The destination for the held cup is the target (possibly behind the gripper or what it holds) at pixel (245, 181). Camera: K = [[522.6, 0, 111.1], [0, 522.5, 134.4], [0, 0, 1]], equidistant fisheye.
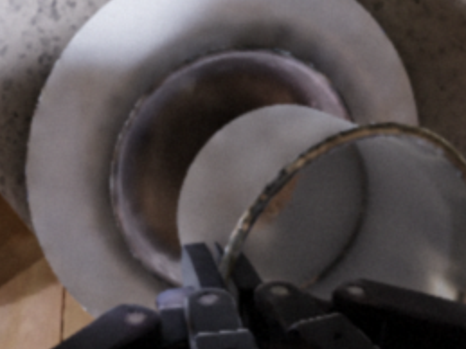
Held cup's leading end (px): (277,207)
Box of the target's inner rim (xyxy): [115, 50, 357, 296]
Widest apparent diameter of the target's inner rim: 255 px
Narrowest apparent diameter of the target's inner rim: 232 px
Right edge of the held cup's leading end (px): (364,202)
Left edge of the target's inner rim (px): (115,184)
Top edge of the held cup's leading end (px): (284,105)
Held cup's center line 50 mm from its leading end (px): (327,250)
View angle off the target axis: 23.7 degrees
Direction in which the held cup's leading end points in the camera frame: [-0.07, -0.18, 0.98]
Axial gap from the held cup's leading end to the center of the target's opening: 32.0 mm
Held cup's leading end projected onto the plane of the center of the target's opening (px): (254,187)
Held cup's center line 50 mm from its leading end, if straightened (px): (325,250)
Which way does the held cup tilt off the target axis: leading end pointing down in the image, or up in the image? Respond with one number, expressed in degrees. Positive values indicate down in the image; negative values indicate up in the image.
0.0
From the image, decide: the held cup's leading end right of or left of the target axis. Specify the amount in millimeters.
Right, 5.3 mm
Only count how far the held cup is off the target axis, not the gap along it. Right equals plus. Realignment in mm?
-5.3 mm
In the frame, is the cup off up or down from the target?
down
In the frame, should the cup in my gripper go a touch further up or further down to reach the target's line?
up
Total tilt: 1.0 degrees
